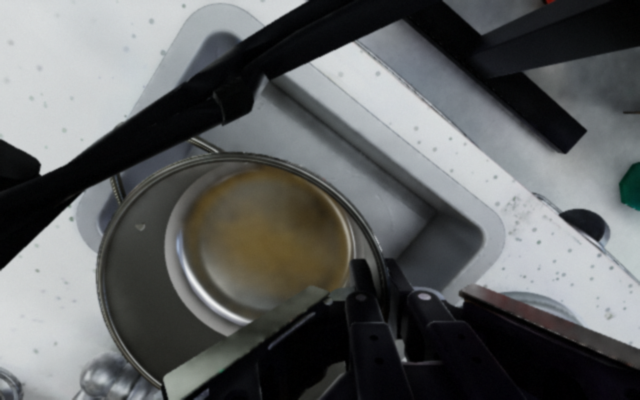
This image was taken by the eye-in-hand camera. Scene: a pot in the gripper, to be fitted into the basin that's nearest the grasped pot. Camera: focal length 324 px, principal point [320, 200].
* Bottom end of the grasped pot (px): [268, 248]
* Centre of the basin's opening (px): [293, 233]
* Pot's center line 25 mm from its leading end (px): [259, 265]
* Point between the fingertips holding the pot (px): [372, 275]
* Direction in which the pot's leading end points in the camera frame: [0.05, -0.23, 0.97]
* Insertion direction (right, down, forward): [-0.01, -0.26, 0.97]
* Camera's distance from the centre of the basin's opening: 22.3 cm
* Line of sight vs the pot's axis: 25°
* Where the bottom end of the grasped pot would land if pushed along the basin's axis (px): [272, 237]
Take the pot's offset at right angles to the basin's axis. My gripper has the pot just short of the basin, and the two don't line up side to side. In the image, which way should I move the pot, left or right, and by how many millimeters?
Right, 13.2 mm
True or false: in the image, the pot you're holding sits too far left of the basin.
True
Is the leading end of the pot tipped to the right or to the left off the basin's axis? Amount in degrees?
4° right
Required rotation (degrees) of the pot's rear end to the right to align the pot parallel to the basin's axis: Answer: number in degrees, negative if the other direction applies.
4
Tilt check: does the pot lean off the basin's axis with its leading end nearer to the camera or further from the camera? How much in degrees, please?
0°
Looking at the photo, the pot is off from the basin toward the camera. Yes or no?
No
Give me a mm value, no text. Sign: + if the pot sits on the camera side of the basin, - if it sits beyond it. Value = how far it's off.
-6.4
